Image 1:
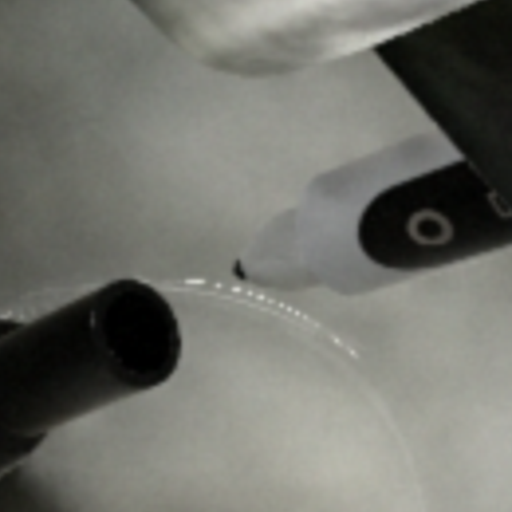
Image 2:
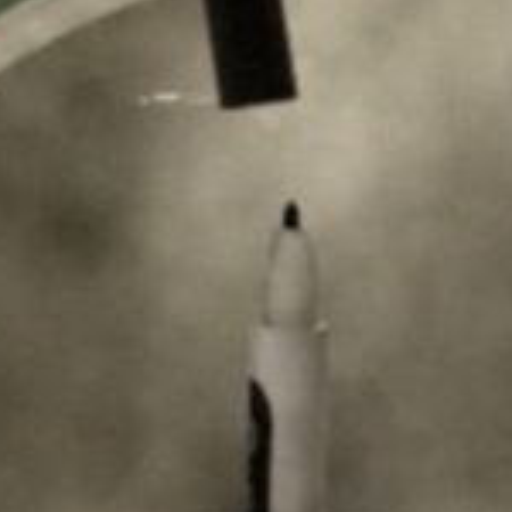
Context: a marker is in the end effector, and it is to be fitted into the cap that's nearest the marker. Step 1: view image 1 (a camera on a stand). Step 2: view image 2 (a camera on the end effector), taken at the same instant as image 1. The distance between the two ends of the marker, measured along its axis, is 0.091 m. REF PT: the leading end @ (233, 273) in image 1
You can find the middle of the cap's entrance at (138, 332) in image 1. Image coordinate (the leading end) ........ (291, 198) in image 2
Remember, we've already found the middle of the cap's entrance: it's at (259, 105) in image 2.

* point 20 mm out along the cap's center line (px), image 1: (288, 263)
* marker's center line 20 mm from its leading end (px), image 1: (380, 220)
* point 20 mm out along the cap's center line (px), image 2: (283, 263)
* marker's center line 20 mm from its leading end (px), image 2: (288, 357)
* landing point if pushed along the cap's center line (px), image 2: (276, 103)
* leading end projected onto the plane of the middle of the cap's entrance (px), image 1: (146, 313)
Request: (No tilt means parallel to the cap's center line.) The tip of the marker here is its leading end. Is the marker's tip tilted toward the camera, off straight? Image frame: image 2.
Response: No.
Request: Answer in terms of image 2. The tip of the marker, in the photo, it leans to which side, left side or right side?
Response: right
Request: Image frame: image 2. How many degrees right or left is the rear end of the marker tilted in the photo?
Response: 9.4° left.
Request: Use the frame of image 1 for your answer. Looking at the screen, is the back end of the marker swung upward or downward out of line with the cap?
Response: downward
